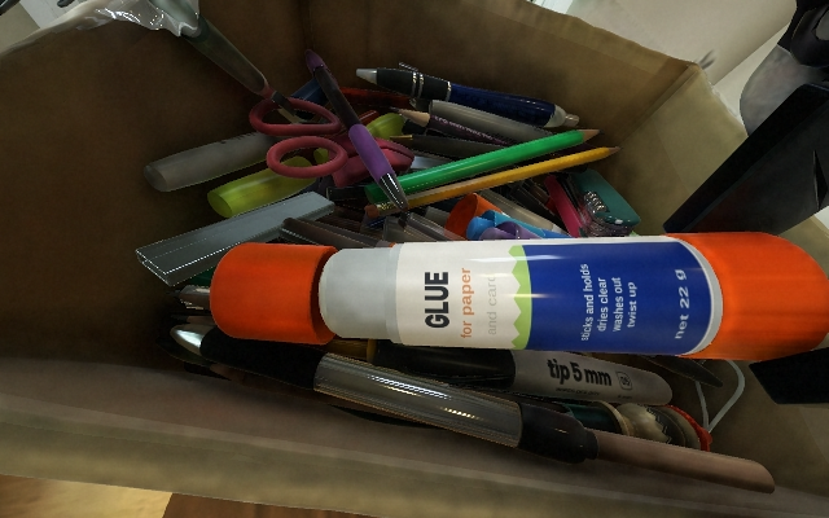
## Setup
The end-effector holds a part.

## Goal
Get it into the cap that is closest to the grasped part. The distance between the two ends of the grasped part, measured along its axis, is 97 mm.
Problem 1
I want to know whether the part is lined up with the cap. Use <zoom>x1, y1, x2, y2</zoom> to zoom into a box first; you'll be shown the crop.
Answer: <zoom>210, 58, 670, 518</zoom>
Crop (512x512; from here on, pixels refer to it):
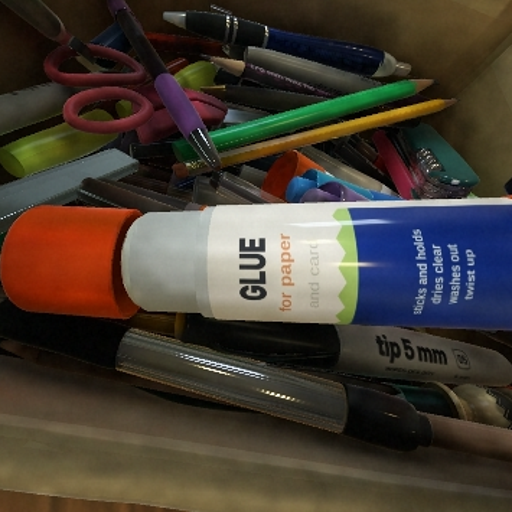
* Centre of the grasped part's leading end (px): (142, 260)
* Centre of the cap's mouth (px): (135, 262)
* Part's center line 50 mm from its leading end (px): (352, 256)
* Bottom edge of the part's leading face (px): (140, 306)
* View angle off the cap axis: 68°
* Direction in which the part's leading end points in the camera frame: [-0.98, 0.04, 0.19]
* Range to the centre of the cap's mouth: 7.8 cm
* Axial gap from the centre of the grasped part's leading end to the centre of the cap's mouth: 2.4 mm
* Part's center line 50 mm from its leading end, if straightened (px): (345, 268)
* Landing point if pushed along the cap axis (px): (133, 260)

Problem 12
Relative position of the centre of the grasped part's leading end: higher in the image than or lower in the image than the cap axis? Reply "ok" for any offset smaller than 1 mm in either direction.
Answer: ok

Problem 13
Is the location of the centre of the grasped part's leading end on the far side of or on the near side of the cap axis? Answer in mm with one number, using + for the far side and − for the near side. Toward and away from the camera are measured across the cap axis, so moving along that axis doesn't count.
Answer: -1.4

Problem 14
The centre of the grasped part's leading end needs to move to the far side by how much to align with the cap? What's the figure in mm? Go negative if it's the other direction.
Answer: 1.4

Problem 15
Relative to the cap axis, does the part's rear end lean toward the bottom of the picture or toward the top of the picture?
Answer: Up

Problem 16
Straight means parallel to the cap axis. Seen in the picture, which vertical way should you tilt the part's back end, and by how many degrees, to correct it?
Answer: Down, 3°

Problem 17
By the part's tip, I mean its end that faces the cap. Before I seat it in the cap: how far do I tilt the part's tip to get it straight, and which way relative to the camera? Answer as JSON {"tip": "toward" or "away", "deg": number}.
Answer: {"tip": "toward", "deg": 7}

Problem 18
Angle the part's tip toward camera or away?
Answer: toward
